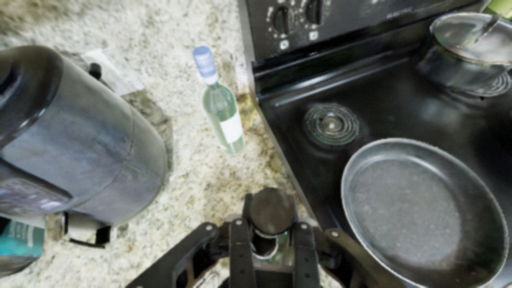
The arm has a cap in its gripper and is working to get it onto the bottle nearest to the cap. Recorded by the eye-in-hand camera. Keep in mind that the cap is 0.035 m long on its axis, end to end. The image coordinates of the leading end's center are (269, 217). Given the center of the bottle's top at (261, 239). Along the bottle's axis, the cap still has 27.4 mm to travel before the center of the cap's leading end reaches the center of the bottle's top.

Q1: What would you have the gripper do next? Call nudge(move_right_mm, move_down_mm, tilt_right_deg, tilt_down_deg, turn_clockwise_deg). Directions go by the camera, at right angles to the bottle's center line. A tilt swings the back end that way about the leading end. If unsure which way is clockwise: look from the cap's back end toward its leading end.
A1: nudge(-7.5, 14.6, -3, -1, 0)
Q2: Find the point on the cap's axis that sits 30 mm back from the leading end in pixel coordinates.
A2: (271, 211)
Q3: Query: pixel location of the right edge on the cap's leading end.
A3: (288, 217)
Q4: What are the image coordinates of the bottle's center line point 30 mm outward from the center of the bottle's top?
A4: (260, 236)
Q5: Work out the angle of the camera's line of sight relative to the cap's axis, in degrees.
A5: 8 degrees
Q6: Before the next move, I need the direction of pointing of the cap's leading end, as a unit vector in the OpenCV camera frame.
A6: [0.01, 0.47, 0.88]
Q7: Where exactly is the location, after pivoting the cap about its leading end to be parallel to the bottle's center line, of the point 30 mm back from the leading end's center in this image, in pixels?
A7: (269, 210)
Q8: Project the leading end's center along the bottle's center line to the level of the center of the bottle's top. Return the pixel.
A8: (269, 222)
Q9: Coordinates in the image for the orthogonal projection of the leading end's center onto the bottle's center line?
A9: (260, 237)
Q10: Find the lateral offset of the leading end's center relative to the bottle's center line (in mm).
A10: 16.4 mm
